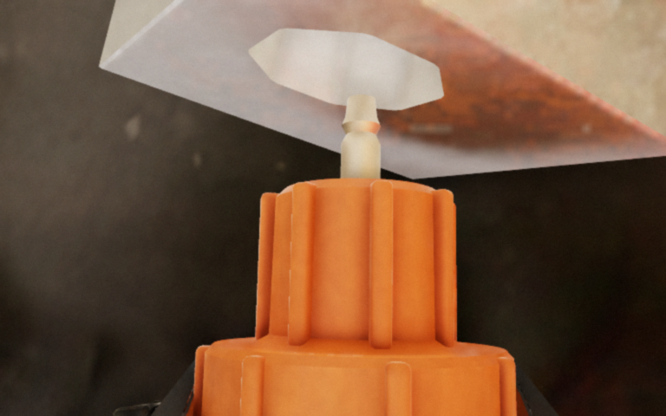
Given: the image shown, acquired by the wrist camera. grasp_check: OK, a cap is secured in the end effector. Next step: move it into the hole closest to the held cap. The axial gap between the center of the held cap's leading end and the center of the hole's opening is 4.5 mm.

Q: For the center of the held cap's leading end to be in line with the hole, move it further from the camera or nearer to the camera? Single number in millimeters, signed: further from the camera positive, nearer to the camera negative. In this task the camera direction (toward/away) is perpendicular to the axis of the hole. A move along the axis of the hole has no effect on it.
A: -1

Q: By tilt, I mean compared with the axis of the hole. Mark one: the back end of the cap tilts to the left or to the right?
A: right

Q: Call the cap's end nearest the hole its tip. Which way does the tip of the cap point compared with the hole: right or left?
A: Left

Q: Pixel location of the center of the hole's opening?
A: (347, 74)

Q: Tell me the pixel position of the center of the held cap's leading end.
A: (361, 99)

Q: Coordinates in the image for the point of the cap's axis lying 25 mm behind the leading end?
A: (359, 214)

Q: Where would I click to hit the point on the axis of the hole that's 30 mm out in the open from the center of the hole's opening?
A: (321, 210)

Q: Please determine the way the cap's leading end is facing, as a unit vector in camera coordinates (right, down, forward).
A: [0.02, -0.99, 0.15]

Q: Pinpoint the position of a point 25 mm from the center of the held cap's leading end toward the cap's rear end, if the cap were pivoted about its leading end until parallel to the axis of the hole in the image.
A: (340, 212)

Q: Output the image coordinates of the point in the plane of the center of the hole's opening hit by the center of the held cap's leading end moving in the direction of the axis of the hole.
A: (365, 79)
